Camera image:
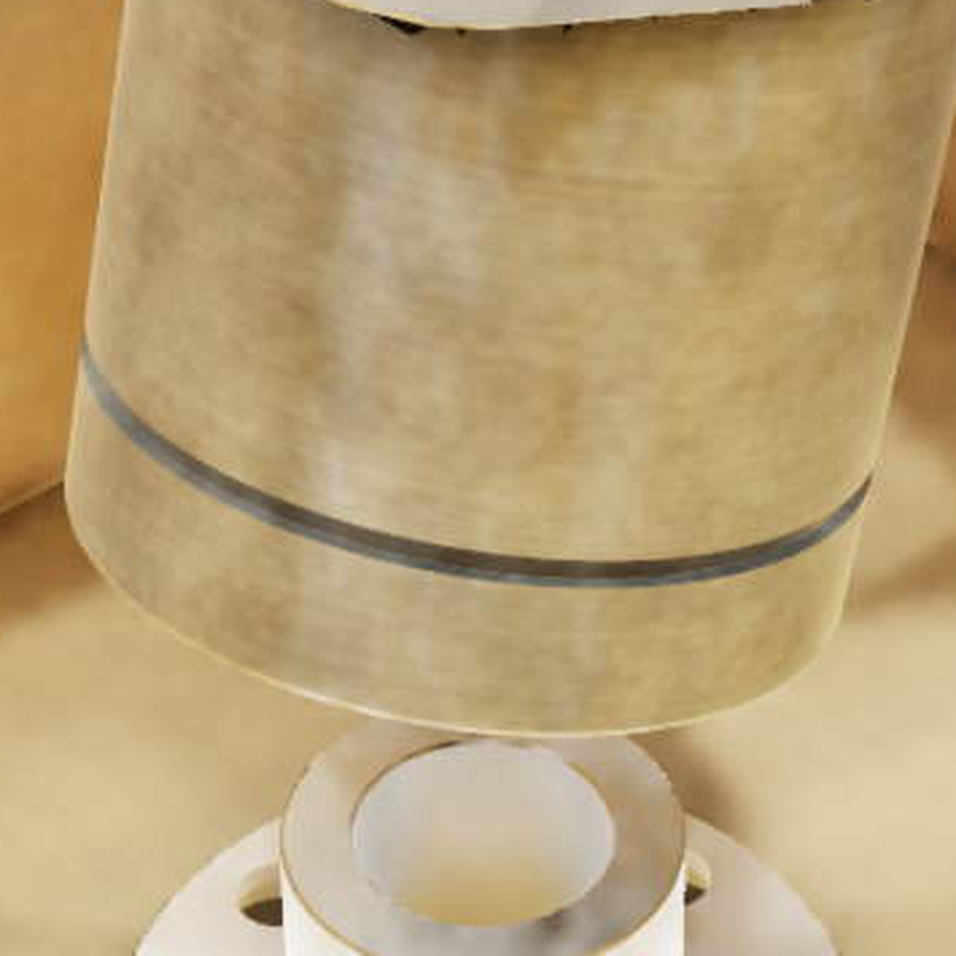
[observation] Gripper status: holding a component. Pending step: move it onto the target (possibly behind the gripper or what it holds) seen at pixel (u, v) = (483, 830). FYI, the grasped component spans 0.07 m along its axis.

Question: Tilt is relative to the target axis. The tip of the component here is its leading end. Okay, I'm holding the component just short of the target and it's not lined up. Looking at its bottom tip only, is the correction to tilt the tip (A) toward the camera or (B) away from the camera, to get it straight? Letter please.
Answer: B

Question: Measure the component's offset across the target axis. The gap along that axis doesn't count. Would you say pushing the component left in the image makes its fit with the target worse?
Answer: Yes

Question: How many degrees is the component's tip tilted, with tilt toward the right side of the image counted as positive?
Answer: -10°

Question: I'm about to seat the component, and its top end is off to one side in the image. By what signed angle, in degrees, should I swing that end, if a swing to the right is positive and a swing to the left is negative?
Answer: -10°

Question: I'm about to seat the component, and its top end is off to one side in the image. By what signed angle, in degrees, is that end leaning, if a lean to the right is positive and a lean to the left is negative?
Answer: 10°
